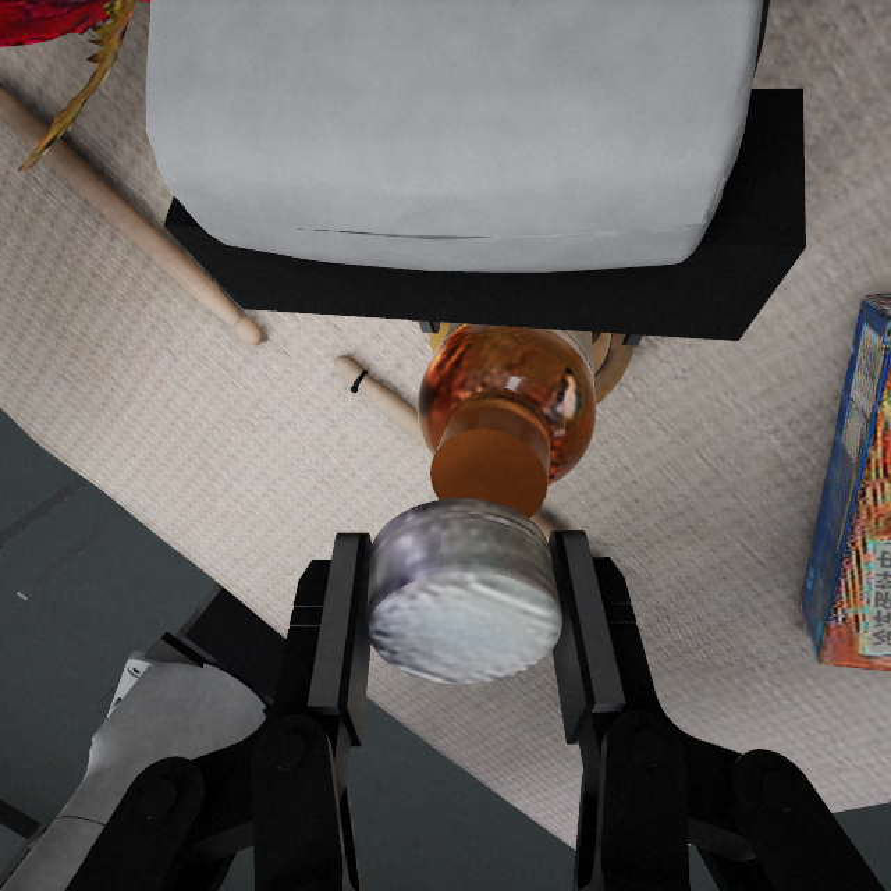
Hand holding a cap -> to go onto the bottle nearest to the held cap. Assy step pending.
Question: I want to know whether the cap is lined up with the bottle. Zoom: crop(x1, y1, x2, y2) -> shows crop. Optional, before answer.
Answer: crop(230, 290, 640, 700)
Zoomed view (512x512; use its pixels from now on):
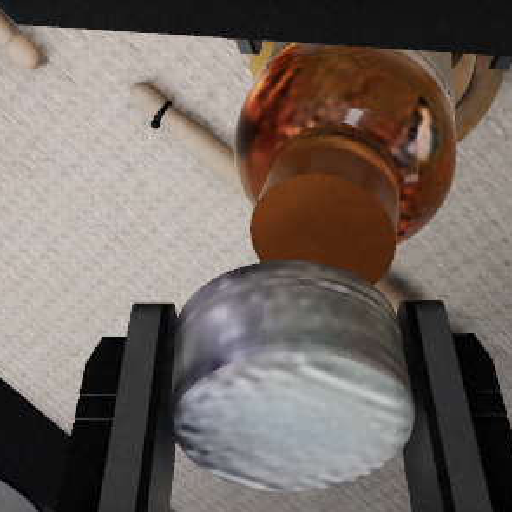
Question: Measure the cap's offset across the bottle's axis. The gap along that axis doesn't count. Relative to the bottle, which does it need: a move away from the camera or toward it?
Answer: away
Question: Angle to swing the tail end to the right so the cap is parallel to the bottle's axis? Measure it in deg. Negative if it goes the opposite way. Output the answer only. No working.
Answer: -14.6
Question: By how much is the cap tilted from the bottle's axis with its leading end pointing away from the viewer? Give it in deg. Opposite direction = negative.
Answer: -5.2
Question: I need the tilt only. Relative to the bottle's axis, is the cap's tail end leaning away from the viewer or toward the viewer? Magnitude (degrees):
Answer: 5.2° away
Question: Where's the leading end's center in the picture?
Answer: [286, 339]
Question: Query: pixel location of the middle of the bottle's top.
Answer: [321, 239]
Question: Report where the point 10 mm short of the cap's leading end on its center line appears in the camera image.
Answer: [288, 385]
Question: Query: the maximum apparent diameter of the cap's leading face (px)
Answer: 225
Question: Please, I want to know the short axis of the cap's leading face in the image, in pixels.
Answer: 147
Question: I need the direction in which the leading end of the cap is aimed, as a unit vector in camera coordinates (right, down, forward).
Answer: [-0.01, -0.62, 0.78]
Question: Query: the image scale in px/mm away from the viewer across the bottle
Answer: 3.6
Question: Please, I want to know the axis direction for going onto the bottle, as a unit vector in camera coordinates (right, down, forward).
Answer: [0.23, -0.50, 0.84]
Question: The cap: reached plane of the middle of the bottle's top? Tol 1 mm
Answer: No
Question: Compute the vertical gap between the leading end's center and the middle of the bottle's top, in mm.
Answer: 39
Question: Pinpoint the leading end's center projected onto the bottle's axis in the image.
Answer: [286, 354]
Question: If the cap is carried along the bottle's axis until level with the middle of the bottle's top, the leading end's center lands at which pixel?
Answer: [321, 226]
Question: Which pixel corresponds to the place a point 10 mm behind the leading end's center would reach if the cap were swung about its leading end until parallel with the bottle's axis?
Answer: [274, 379]
